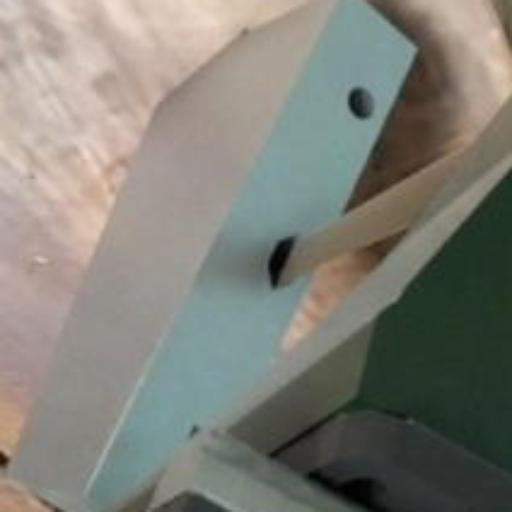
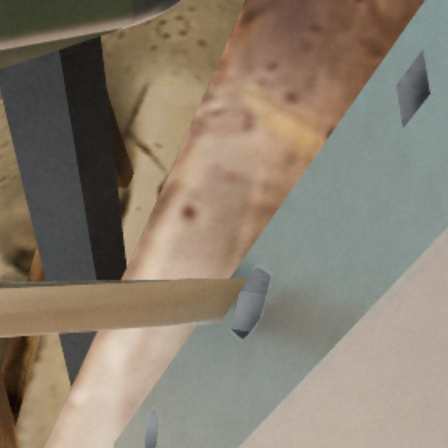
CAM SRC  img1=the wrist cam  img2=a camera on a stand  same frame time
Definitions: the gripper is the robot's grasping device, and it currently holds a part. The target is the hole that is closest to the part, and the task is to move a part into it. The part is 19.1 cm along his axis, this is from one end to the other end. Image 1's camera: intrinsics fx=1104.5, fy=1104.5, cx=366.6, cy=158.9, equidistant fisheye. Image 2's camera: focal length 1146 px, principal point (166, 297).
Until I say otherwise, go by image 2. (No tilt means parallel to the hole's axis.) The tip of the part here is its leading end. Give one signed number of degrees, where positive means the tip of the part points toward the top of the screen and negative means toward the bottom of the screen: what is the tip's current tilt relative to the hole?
9
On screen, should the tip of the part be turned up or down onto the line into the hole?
down
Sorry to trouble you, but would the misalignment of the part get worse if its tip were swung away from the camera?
Yes
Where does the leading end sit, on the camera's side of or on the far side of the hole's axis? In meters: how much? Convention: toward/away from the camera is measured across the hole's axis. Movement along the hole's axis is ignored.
0.0019 m to the camera's side
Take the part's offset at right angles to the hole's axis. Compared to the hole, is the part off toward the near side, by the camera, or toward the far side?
Toward the near side, 1.9 mm.
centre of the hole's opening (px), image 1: (285, 262)
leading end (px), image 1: (287, 264)
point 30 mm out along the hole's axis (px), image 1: (363, 248)
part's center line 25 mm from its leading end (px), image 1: (338, 238)
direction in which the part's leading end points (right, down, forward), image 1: [-0.50, 0.30, 0.81]
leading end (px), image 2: (233, 301)
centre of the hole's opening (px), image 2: (250, 303)
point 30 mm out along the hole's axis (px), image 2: (40, 273)
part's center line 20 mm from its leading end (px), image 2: (92, 306)
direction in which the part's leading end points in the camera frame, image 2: [0.95, -0.03, 0.31]
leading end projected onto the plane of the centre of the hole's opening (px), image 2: (254, 304)
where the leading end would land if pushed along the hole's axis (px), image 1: (279, 265)
